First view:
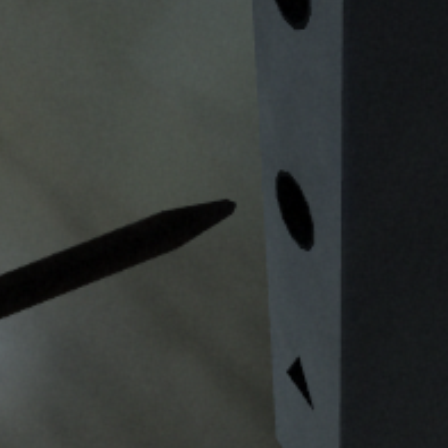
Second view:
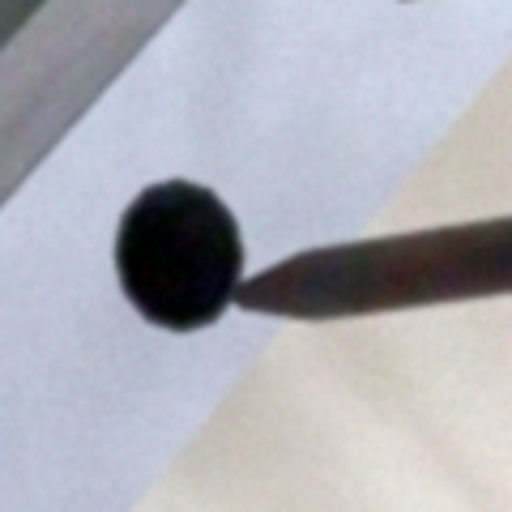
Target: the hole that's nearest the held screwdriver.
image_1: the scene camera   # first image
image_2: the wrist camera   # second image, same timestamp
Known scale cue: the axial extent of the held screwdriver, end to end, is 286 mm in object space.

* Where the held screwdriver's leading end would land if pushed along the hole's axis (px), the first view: (284, 185)
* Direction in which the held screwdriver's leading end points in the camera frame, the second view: [-0.63, 0.12, 0.77]

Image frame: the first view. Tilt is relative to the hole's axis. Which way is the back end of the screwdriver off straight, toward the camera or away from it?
Away from the camera, by 3.0°.

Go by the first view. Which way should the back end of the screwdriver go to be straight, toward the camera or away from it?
Toward the camera, by 3.0°.
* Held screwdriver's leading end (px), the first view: (237, 203)
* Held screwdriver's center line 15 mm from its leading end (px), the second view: (371, 276)
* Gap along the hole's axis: 0.65 cm
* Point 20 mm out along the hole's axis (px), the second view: (343, 231)
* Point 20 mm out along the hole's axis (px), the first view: (146, 265)
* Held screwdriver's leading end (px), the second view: (236, 297)

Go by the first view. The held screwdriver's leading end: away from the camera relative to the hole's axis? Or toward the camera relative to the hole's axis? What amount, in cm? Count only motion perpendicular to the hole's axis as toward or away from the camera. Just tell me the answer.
0.05 cm away
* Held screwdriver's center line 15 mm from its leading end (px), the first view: (125, 247)
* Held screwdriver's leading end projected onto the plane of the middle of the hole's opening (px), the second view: (185, 304)

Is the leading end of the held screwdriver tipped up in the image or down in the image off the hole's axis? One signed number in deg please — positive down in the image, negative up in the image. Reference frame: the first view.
-1.3

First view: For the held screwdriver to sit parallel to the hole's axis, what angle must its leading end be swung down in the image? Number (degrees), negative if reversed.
+1.3
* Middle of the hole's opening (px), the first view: (294, 210)
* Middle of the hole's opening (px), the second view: (179, 255)

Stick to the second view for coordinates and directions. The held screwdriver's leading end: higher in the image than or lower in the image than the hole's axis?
Lower

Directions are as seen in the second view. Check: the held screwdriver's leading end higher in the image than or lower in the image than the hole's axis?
Lower
